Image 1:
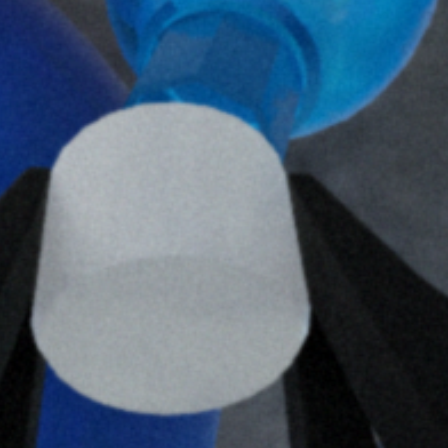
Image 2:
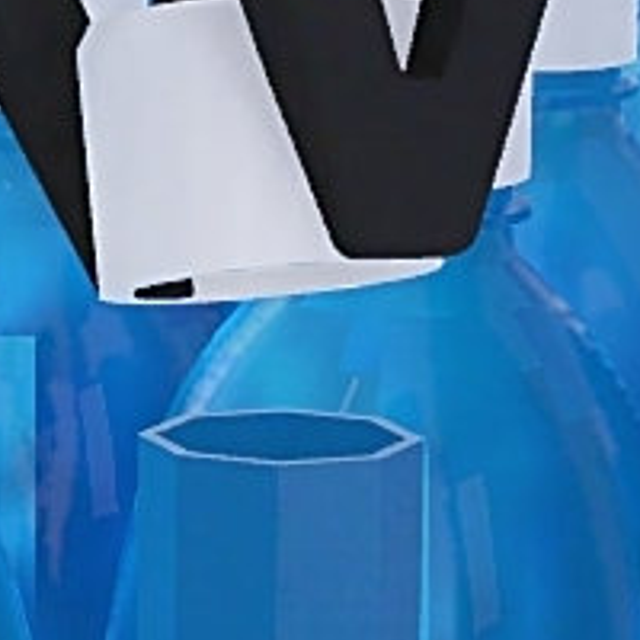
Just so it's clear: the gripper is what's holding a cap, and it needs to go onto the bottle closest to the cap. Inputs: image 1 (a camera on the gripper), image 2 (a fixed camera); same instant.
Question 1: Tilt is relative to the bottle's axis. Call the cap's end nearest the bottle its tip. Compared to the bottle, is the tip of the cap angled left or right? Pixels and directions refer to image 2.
Right.
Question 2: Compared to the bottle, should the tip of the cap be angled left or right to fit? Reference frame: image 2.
Left.
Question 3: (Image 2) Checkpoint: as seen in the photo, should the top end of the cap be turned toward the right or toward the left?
right
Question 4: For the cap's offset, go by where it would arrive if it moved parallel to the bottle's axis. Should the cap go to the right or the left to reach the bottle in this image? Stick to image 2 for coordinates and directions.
The right
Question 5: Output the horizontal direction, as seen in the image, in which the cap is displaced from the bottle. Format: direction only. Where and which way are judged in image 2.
left
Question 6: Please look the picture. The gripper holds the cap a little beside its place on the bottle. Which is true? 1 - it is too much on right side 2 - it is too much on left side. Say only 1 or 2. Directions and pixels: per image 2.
2
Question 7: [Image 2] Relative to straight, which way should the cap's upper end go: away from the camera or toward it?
Its upper end should go toward the camera.
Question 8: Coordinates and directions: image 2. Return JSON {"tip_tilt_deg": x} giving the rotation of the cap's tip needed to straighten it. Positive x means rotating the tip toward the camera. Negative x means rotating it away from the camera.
{"tip_tilt_deg": -16}
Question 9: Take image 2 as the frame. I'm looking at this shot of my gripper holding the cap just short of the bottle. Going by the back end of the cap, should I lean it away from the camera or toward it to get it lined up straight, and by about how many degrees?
Toward the camera, 16°
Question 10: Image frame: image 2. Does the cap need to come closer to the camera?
No.
